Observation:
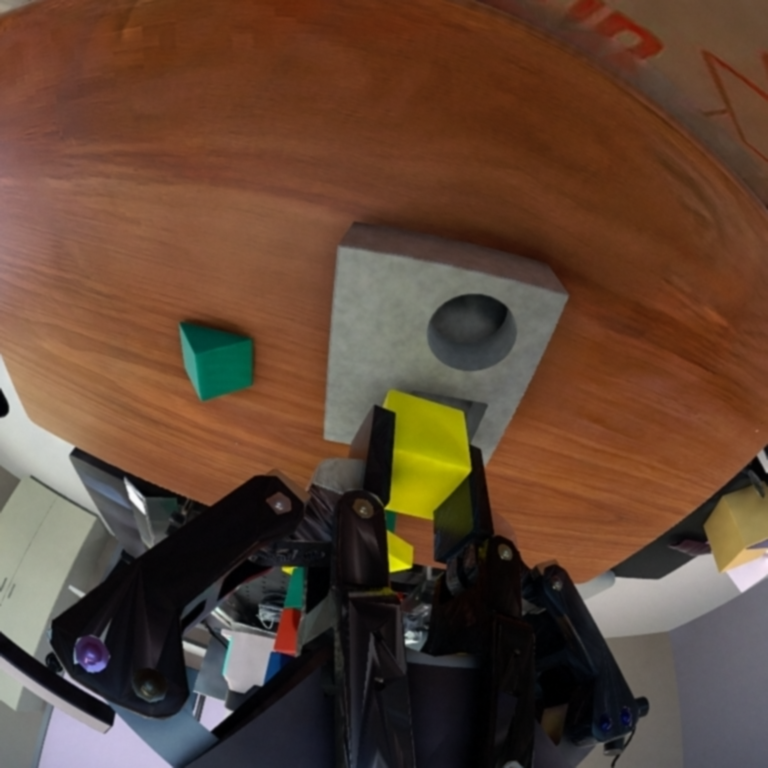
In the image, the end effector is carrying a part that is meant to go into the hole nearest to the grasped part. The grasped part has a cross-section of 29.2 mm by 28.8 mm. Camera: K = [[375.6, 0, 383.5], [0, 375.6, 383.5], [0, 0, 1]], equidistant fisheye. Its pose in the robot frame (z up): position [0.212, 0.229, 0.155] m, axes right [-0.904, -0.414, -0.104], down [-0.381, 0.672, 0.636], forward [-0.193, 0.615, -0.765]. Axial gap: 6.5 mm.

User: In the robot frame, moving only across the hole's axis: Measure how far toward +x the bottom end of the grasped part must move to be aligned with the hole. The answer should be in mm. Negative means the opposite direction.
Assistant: -11.3

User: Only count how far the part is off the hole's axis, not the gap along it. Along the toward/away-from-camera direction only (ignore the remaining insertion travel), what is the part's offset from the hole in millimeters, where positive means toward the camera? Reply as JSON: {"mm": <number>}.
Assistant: {"mm": 4.5}

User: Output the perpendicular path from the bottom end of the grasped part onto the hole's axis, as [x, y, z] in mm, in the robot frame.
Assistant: [-11.3, -1.0, 0.0]

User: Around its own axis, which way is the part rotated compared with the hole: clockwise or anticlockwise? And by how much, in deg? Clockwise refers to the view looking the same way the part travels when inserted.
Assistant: Clockwise, 9°

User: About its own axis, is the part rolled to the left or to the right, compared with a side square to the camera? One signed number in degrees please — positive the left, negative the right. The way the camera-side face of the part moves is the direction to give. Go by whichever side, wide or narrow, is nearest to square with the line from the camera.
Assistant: -19

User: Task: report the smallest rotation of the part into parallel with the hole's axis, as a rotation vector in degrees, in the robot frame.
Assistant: [-6, -1, 0]

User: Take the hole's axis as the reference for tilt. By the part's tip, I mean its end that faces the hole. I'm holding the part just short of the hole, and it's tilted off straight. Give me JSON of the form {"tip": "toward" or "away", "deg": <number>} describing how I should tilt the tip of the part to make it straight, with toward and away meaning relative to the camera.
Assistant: {"tip": "toward", "deg": 6}

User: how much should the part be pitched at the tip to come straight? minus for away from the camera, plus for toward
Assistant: +6°

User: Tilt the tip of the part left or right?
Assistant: Right

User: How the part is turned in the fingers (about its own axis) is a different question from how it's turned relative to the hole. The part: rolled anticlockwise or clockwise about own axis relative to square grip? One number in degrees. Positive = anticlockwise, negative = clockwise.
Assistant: 8

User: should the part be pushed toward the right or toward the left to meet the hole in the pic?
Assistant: toward the right

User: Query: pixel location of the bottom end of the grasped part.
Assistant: (413, 428)

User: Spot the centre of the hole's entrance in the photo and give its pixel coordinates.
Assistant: (440, 424)

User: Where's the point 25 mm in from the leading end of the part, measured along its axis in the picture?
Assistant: (412, 477)

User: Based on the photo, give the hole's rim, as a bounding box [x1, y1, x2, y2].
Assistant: [397, 389, 488, 454]

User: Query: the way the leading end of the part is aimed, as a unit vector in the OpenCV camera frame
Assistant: [0.08, -0.55, 0.83]

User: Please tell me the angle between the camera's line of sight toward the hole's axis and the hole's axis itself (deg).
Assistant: 46°

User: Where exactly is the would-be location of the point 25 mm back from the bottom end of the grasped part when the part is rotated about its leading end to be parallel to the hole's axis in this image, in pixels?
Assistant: (409, 482)

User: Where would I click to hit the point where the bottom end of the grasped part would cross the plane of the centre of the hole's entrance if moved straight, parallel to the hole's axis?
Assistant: (414, 416)
